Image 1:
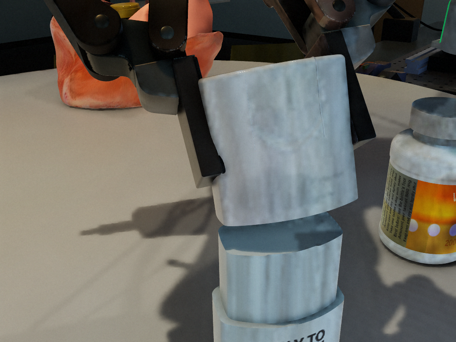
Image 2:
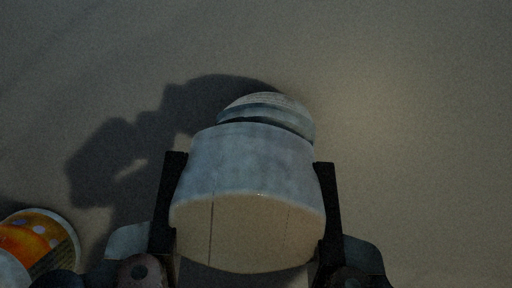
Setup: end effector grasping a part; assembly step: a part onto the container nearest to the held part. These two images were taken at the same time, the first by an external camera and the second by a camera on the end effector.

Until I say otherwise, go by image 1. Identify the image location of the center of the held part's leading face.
[285, 206]
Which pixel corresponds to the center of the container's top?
[279, 229]
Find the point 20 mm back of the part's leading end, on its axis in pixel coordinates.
[277, 146]
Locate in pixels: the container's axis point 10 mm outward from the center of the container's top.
[280, 203]
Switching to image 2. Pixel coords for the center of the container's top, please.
[261, 148]
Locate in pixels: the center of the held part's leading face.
[251, 158]
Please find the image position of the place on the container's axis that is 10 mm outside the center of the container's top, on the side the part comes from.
[259, 154]
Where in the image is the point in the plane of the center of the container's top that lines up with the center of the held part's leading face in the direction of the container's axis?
[253, 155]
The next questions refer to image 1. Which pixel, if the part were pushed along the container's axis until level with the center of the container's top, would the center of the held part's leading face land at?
[285, 223]
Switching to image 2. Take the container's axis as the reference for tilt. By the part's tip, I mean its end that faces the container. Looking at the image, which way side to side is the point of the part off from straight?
Left
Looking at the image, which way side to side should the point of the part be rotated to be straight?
Right
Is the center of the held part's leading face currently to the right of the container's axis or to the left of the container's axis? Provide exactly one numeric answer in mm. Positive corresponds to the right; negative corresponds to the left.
-3.2
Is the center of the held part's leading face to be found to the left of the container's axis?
yes
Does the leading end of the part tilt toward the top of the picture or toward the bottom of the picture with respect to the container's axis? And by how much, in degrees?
16° up
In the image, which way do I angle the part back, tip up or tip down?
Tip down
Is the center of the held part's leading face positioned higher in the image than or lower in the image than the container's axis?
lower
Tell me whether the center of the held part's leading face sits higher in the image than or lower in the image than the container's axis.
lower
